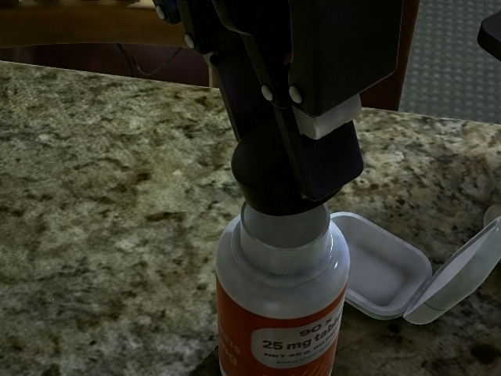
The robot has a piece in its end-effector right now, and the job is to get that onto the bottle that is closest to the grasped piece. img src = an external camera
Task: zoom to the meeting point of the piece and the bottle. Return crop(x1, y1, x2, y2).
crop(230, 110, 410, 290)
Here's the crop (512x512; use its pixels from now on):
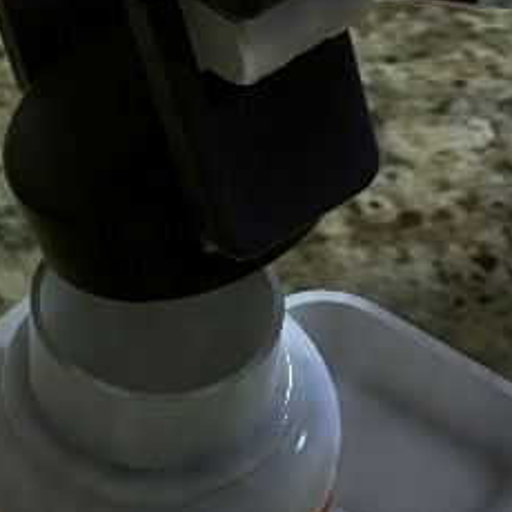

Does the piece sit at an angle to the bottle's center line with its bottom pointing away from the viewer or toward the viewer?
toward

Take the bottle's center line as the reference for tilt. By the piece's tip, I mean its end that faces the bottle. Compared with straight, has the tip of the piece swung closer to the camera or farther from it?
closer

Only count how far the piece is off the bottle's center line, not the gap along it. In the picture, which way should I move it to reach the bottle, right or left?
left

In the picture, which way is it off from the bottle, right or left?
right

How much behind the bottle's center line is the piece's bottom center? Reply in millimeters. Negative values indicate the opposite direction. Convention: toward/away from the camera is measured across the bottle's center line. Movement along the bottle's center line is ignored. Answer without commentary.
8.2

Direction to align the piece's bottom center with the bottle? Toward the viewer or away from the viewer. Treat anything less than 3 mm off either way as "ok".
toward

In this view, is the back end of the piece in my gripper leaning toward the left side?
Yes

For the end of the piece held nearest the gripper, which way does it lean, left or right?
left
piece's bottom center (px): (191, 188)
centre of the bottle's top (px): (156, 299)
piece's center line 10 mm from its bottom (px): (166, 128)
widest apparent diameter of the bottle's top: 256 px
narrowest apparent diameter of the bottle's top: 195 px
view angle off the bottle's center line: 39 degrees
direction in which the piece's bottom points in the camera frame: [0.34, 0.72, 0.61]
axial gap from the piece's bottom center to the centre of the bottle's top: 11.9 mm
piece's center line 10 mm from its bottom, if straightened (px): (196, 132)
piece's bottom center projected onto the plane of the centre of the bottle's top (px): (186, 251)
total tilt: 22 degrees
